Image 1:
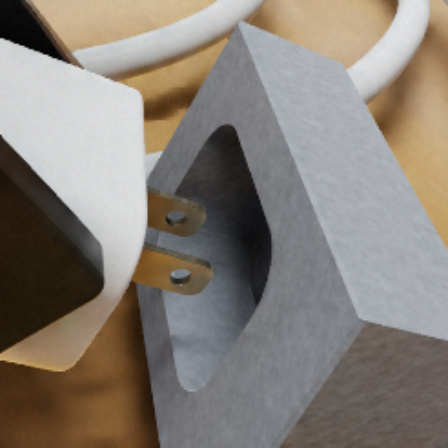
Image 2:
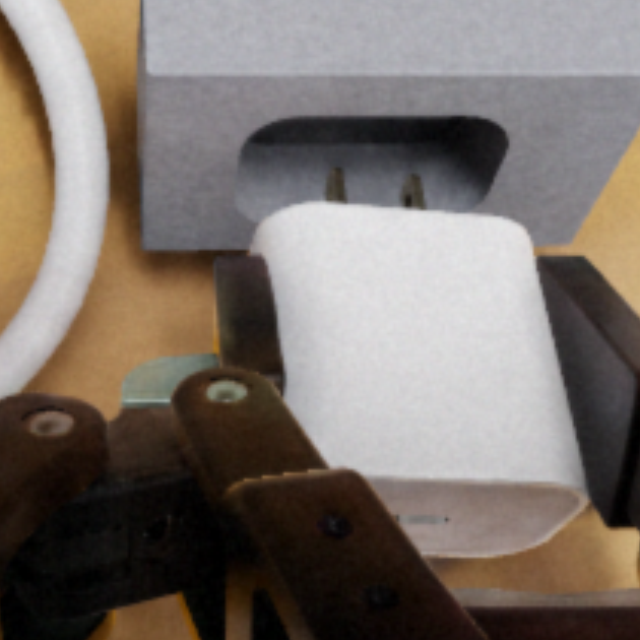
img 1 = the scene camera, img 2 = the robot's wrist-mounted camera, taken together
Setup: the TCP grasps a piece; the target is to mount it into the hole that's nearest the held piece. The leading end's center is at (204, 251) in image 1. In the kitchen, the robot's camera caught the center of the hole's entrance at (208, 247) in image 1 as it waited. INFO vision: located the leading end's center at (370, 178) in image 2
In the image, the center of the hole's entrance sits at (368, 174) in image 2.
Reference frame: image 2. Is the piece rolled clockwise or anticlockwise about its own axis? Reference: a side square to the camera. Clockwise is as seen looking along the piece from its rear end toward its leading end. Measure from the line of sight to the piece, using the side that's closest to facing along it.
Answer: Clockwise
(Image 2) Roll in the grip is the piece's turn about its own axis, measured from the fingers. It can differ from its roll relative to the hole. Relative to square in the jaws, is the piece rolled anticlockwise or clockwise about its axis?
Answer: Clockwise
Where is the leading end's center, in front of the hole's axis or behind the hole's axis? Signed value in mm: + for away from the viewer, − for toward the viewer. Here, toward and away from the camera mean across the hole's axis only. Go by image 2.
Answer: 0.6
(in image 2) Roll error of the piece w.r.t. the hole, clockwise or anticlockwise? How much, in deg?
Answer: Clockwise, 6 degrees
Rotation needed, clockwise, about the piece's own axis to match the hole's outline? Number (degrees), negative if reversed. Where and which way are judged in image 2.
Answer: -6
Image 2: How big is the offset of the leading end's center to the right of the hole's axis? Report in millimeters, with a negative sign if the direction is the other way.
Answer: 0.3
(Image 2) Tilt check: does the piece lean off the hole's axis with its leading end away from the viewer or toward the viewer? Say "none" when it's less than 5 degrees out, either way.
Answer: none
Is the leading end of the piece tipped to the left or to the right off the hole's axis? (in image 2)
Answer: Right
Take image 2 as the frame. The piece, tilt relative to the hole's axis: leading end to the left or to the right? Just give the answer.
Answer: Right
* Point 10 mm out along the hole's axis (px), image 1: (146, 231)
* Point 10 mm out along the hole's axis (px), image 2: (377, 224)
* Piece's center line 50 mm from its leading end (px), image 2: (410, 465)
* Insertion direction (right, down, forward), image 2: [-0.06, -0.84, 0.54]
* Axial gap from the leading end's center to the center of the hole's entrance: 0.4 mm
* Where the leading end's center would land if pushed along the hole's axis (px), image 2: (370, 175)
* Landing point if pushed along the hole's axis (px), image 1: (207, 252)
